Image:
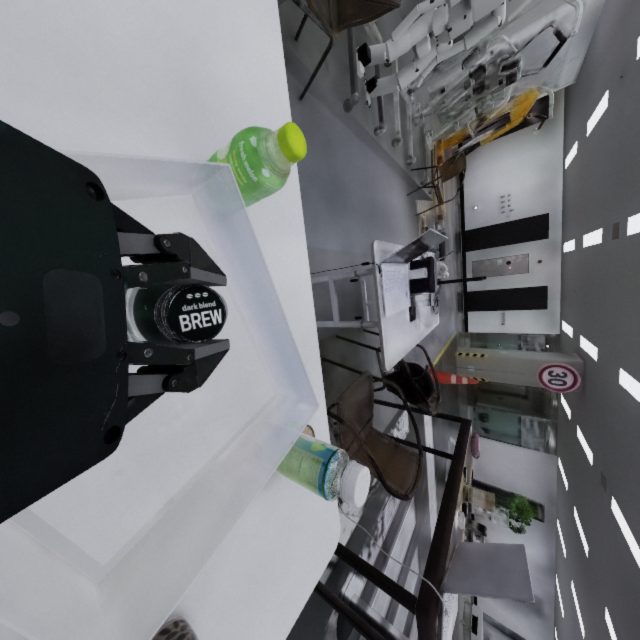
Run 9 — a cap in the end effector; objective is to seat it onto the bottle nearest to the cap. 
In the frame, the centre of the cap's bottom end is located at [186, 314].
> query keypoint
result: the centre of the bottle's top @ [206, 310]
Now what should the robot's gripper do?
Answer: Shift the cap 0.0013 m up in the image and 0.0150 m away from the camera. Then guide it straight on.

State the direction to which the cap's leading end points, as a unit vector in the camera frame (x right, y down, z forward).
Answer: [-0.81, 0.00, 0.59]

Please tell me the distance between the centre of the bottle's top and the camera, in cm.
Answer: 18.6 cm

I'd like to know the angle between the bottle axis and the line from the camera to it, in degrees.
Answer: 26 degrees

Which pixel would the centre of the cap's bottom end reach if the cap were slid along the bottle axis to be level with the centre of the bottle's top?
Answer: [184, 314]
